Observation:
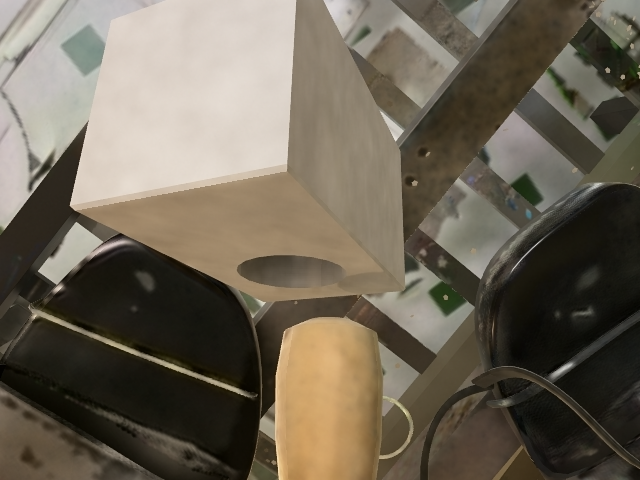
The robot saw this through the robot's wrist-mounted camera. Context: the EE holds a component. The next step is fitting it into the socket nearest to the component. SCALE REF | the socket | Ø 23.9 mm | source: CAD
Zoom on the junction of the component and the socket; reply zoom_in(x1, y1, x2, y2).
zoom_in(120, 130, 470, 480)
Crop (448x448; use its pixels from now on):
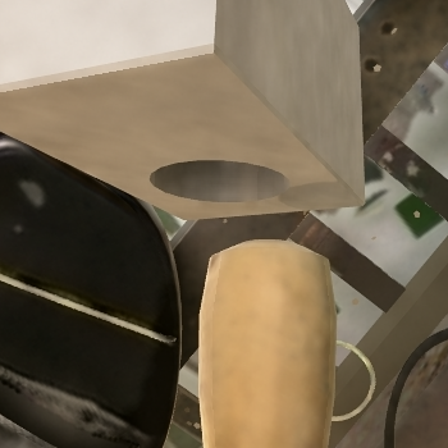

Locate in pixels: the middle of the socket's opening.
(220, 183)

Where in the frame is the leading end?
(269, 245)

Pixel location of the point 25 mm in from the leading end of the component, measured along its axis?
(266, 405)

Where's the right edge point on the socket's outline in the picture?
(290, 185)

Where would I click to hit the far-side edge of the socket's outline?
(221, 202)

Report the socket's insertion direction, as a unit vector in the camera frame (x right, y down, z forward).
[0.03, -0.93, 0.36]

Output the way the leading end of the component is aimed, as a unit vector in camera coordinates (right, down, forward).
[0.03, -0.93, 0.36]

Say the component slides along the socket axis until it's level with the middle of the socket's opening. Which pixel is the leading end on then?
(270, 188)

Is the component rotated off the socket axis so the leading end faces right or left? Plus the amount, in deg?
Right, 0.2 degrees

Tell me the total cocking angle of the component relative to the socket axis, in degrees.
0.2 degrees
